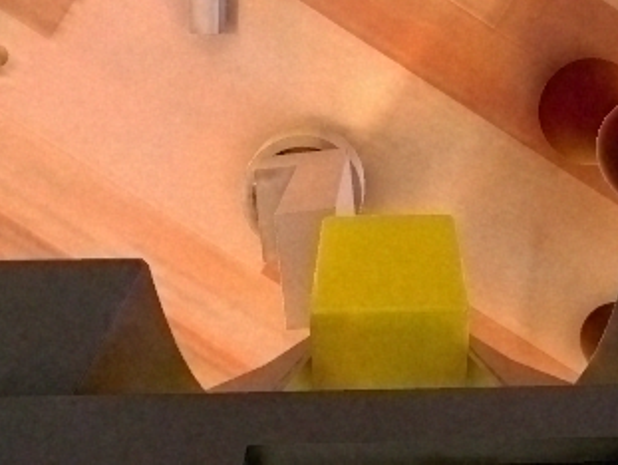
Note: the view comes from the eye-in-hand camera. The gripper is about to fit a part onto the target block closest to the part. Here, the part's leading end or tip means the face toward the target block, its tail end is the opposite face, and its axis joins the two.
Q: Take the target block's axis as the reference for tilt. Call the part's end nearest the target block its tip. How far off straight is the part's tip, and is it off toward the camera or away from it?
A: 16°, toward the camera
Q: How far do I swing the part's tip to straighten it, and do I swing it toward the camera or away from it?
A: 16°, away from the camera
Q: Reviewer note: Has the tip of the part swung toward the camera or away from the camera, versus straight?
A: The tip has swung 16° toward the camera.
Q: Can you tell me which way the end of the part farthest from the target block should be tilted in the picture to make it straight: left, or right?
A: Left
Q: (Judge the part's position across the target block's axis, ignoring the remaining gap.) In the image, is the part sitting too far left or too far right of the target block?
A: Right
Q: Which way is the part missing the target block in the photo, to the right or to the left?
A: It's missing it to the right.
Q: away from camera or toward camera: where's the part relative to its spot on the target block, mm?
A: away from camera, 5.4 mm
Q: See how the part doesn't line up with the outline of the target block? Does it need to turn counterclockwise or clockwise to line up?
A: counterclockwise
